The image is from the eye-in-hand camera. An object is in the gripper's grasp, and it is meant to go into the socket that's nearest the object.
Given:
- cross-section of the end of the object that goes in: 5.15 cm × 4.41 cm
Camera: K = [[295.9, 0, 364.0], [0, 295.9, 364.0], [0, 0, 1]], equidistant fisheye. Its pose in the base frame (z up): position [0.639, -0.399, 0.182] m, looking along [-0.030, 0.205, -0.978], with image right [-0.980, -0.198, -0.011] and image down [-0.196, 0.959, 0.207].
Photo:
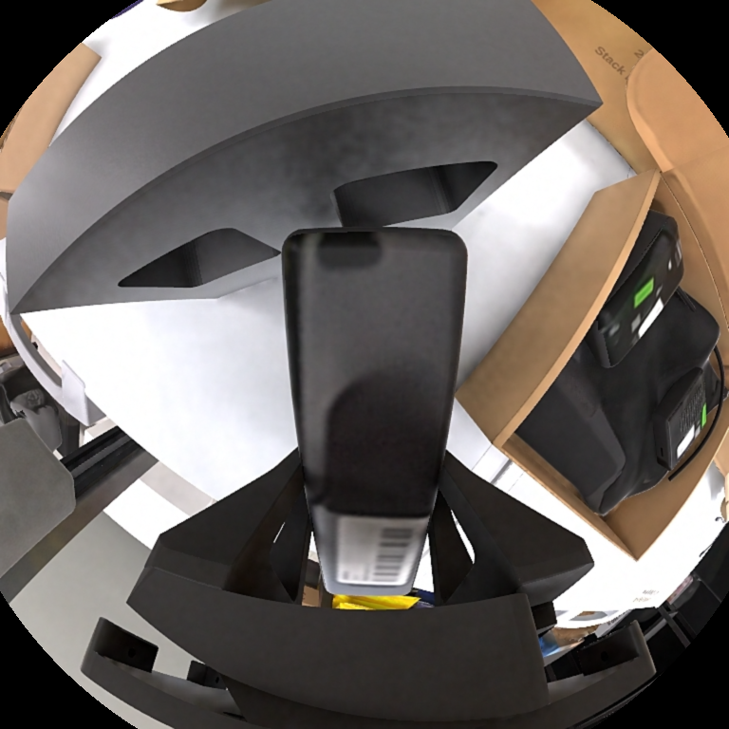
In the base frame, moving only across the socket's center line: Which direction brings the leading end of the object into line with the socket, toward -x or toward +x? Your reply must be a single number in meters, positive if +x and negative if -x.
-0.014
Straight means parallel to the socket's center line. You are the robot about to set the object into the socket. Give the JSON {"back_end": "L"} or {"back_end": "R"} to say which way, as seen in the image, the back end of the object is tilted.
{"back_end": "L"}
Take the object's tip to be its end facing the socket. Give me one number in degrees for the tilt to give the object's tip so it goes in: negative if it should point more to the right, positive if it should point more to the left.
+15°
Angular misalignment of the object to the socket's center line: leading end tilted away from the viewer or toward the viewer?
Toward
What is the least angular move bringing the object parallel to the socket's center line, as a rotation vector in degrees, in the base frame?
[8, 4, 14]
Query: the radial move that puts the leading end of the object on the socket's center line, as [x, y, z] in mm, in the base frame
[-13.9, -6.7, -11.5]
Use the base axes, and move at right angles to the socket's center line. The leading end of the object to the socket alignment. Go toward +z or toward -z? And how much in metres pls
0.011 m -z
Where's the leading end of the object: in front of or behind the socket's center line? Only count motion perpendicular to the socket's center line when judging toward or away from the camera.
In front
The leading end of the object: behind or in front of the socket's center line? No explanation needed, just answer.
In front
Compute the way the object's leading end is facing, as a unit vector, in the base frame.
[0.20, -0.97, 0.16]
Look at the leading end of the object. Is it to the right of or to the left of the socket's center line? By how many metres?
0.014 m left
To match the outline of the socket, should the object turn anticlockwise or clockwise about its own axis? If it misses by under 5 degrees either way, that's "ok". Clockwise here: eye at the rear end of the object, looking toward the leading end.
ok
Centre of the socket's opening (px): (408, 201)
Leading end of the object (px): (373, 233)
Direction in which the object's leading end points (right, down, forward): [-0.01, -0.93, -0.36]
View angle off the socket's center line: 73 degrees
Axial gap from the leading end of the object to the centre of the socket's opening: 0.011 m
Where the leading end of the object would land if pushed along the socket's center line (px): (363, 200)
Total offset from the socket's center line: 0.019 m
